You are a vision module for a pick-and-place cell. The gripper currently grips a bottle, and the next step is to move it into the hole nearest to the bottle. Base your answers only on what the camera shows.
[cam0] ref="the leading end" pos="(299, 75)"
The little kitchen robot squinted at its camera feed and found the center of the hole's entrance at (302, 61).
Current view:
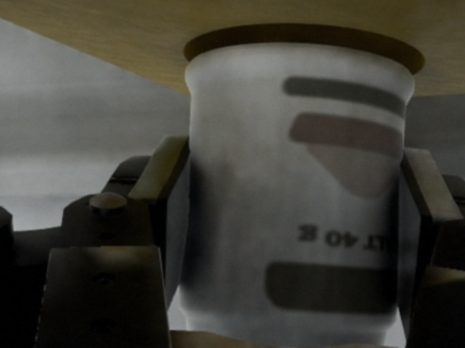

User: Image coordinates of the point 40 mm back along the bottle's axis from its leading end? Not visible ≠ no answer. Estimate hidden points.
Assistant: (287, 290)
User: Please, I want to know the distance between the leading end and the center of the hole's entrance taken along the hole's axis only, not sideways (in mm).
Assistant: 2.2 mm
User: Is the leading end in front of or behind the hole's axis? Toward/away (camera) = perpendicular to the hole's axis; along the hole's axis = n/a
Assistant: Behind
